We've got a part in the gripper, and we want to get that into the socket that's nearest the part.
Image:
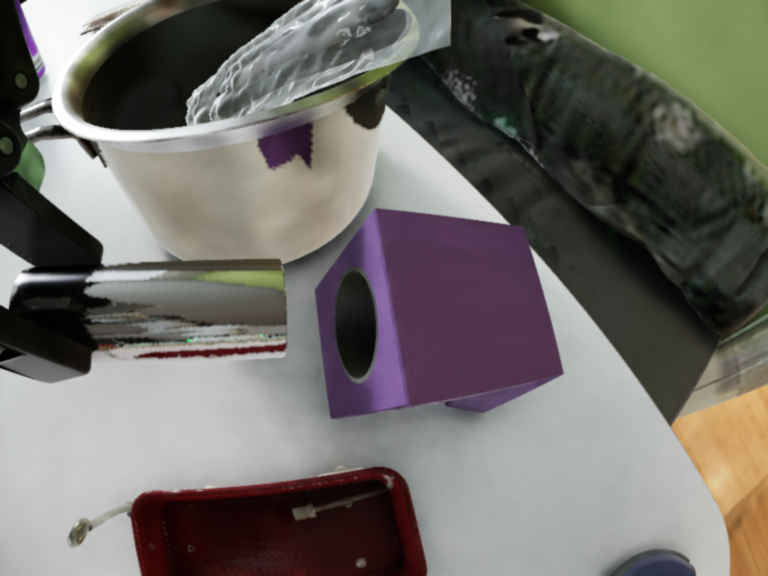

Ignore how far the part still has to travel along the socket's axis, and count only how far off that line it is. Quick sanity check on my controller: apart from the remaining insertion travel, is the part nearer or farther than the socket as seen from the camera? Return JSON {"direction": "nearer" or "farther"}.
{"direction": "farther"}

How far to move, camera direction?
2.9 mm toward the camera.

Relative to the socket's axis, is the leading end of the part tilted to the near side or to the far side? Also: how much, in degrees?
near side, 4.5°

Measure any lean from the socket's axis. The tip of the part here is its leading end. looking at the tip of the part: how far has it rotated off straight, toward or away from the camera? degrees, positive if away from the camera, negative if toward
-4.5°

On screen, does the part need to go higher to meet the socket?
No

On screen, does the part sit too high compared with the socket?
Yes

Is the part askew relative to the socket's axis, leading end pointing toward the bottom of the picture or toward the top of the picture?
up

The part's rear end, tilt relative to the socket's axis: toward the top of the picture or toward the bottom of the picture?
down
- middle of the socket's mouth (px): [353, 324]
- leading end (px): [280, 307]
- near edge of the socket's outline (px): [376, 325]
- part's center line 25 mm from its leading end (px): [194, 311]
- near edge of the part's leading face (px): [287, 306]
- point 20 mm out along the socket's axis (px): [286, 326]
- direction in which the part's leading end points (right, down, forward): [0.93, -0.03, 0.37]
